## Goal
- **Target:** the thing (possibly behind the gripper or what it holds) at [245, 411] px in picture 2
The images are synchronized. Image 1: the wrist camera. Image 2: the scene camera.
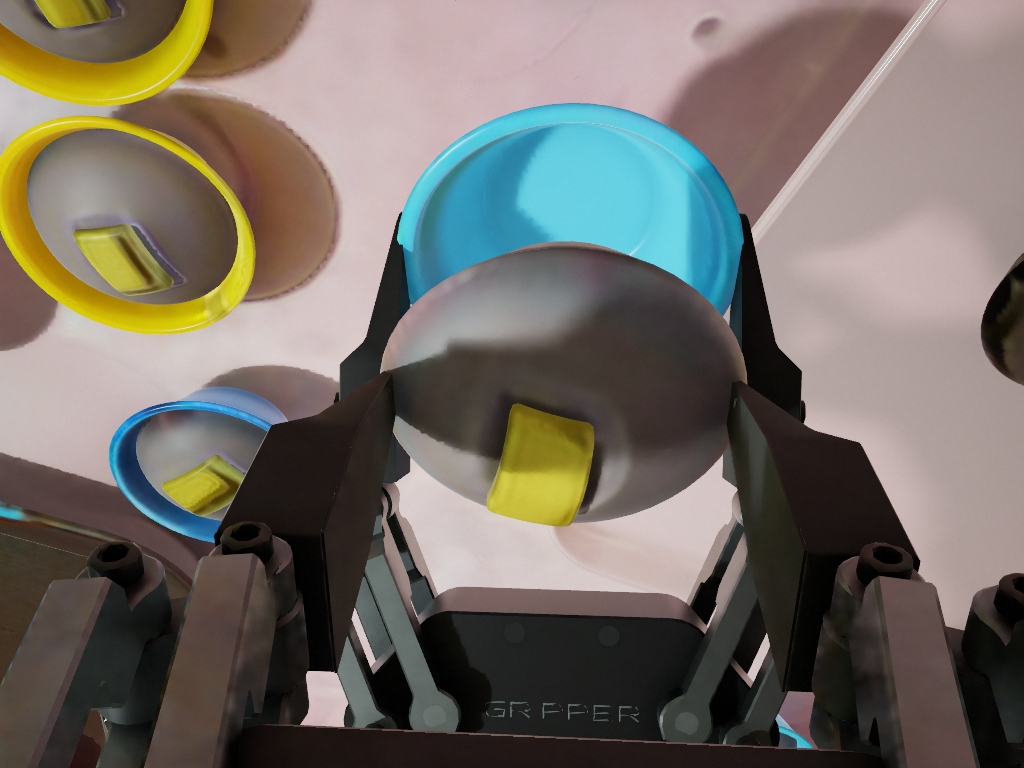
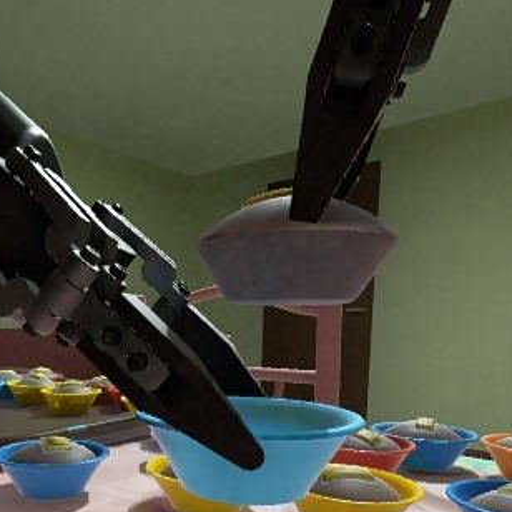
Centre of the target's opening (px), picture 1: (570, 265)
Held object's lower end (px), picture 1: (565, 330)
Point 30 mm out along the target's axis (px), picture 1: (569, 356)
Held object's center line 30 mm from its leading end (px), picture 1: (562, 449)
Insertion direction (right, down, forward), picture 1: [0.05, -0.69, 0.72]
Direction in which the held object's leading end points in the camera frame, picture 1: [0.06, -0.69, 0.72]
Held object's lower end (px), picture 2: (288, 303)
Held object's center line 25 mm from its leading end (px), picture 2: (291, 226)
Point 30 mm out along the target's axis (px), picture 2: (247, 325)
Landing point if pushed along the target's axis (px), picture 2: (284, 413)
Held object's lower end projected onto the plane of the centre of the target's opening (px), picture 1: (567, 215)
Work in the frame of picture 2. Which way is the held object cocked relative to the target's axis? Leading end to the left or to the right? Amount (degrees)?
0 degrees
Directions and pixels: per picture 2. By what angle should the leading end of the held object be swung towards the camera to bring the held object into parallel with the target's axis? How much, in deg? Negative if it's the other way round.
0
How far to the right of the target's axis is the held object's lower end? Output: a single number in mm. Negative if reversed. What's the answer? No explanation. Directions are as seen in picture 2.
13.2
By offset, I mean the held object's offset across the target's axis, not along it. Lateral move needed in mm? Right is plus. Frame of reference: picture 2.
-13.2 mm
